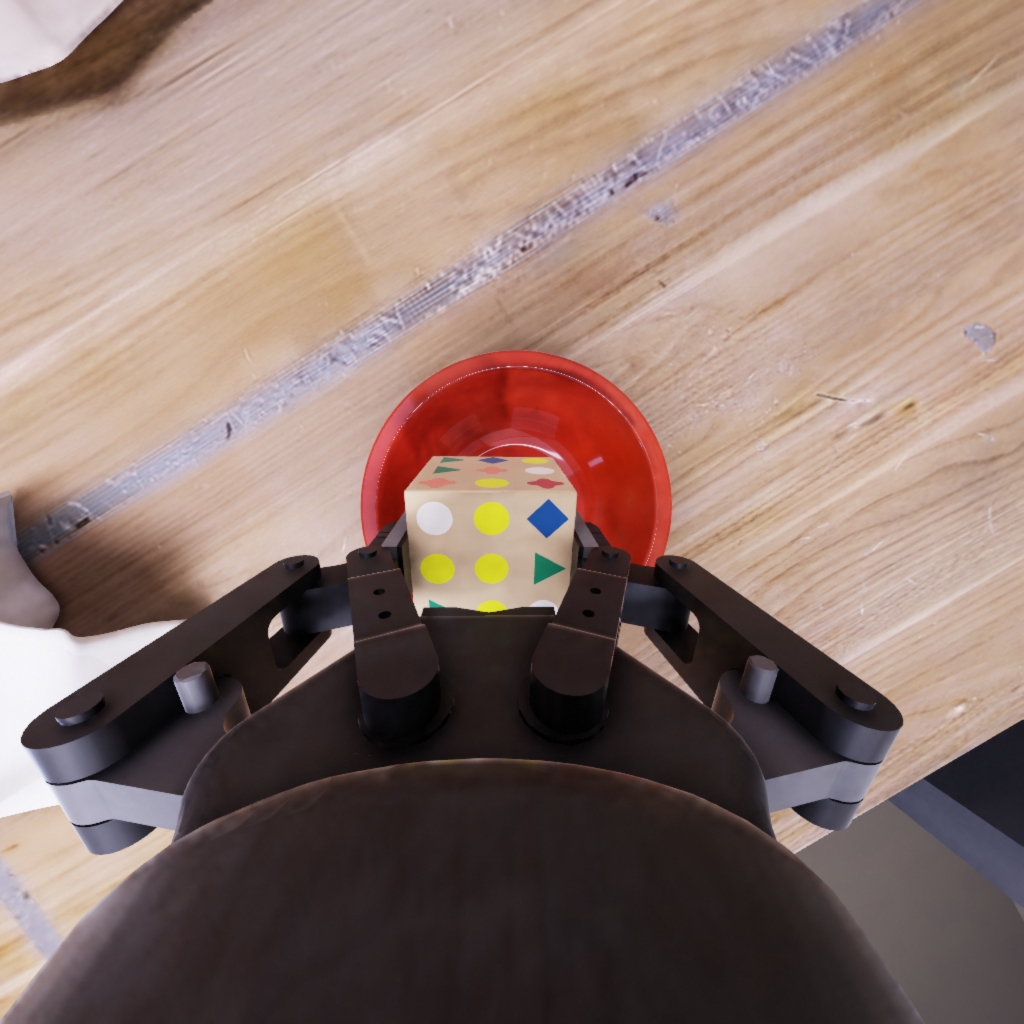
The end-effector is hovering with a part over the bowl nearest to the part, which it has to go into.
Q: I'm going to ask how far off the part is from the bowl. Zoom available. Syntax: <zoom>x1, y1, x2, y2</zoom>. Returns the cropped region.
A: <zoom>170, 220, 750, 800</zoom>
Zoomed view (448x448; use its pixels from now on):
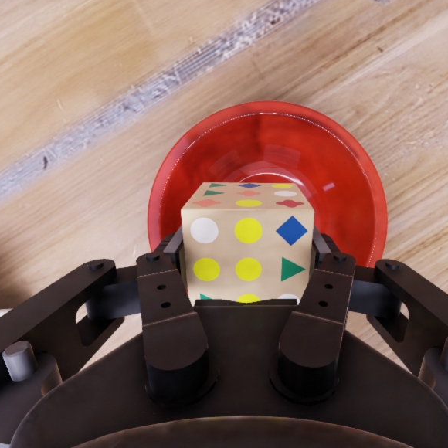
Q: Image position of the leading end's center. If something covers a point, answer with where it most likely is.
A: [249, 226]
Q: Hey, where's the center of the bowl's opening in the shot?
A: [269, 224]
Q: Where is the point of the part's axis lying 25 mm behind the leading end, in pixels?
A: [249, 241]
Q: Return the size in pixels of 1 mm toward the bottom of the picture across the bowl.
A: 1.5
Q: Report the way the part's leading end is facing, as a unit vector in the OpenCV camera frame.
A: [-0.04, -0.34, 0.94]
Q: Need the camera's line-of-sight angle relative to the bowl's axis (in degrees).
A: 4.4
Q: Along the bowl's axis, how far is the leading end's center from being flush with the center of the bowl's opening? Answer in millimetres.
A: Hard to tell when looking along the axis: about 0 to 19 mm. A side view would help.
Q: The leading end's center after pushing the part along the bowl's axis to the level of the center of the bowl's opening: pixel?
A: [249, 225]
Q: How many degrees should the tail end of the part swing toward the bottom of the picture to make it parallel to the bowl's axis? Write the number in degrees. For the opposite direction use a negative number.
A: -16.4
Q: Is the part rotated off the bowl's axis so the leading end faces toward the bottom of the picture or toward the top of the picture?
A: Up
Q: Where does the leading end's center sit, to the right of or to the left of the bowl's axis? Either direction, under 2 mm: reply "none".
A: Left
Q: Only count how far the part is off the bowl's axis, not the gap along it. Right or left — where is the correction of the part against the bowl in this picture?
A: Right
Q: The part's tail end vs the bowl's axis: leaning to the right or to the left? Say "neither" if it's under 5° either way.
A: neither
